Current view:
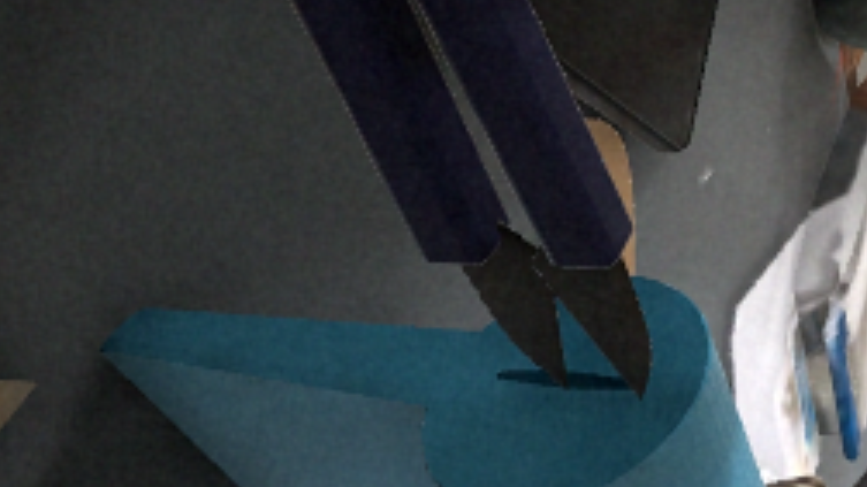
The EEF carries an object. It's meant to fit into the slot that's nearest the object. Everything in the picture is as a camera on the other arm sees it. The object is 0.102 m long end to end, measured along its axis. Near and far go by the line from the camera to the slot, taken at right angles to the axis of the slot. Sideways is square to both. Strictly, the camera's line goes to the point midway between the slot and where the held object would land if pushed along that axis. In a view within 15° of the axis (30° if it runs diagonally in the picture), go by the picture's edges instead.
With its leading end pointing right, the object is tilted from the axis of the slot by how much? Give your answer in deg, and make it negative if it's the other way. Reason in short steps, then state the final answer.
Leading end at (605, 395)
50 mm back along its center line: (482, 141)
If it were straight, that would be at (479, 143)
The difference has a component of 3.6 px right
At about 10.4 px/mm, that's 3.6 / 10.4 = 0.3 mm
Its rear end leans asin(0.3 / 50) = 0° that way
Final answer: 0
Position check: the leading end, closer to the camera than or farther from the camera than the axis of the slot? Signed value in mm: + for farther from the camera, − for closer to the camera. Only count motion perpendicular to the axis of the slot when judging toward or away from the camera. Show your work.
Leading end at (605, 395), slot at (571, 380)
Gap along the axis ≈ 3.0 mm
Pushed straight in, it lands at (610, 406)
Its miss has a component of 42.7 px closer to the camera
Scale that way ≈ 5.22 px/mm
Offset = 42.7 / 5.22 = 8.2 mm
Final answer: -8.2
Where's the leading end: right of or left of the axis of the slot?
Right
